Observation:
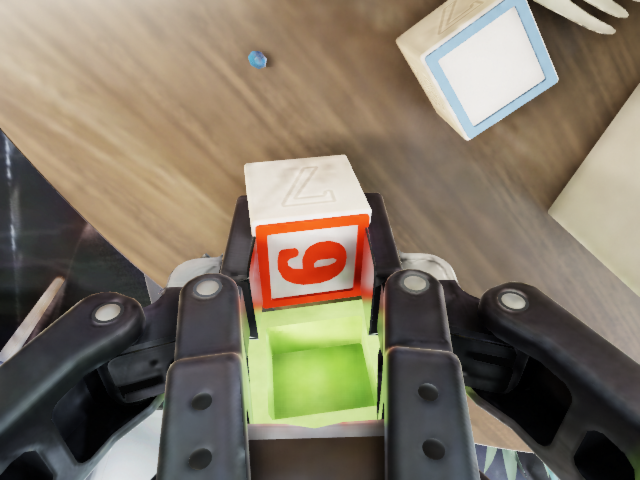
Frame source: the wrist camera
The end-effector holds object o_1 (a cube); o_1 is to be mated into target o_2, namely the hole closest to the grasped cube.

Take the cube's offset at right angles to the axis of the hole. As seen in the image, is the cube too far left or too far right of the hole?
Too far left

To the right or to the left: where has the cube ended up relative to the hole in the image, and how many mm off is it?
To the left, 0.9 mm

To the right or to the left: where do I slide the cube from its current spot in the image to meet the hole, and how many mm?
To the right, 0.9 mm

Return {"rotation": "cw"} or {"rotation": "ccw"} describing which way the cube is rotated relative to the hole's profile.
{"rotation": "ccw"}

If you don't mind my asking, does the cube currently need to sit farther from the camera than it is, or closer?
closer

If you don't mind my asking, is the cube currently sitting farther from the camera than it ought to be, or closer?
farther

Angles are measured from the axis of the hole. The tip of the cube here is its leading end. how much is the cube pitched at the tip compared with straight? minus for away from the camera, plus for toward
+4°

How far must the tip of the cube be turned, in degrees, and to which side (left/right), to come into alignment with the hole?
4 degrees, right

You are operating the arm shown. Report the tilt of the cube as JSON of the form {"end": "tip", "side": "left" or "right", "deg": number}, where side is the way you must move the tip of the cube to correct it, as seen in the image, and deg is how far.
{"end": "tip", "side": "right", "deg": 4}
